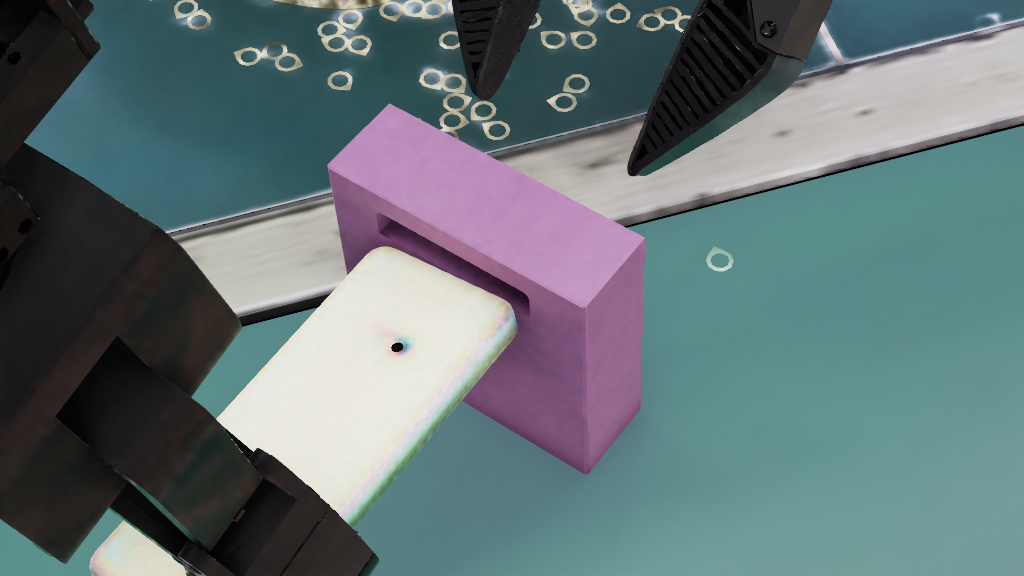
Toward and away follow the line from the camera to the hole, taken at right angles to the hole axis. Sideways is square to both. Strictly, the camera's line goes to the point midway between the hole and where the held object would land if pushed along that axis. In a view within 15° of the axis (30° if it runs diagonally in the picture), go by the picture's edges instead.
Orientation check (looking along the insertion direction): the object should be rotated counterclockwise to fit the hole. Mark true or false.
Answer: False

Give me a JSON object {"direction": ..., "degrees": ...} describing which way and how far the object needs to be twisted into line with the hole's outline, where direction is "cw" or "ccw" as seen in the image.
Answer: {"direction": "cw", "degrees": 7}

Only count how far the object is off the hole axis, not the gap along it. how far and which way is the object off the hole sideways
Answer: 3 mm right

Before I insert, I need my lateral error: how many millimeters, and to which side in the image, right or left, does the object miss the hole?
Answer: 3 mm, right

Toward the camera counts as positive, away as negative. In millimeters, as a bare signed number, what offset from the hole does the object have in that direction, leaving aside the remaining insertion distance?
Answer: -7

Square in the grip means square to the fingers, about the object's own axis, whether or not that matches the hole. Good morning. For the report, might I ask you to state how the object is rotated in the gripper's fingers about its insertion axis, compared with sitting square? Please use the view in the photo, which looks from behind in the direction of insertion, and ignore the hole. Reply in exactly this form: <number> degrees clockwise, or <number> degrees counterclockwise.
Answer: 7 degrees counterclockwise

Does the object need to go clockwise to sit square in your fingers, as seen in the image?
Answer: Yes
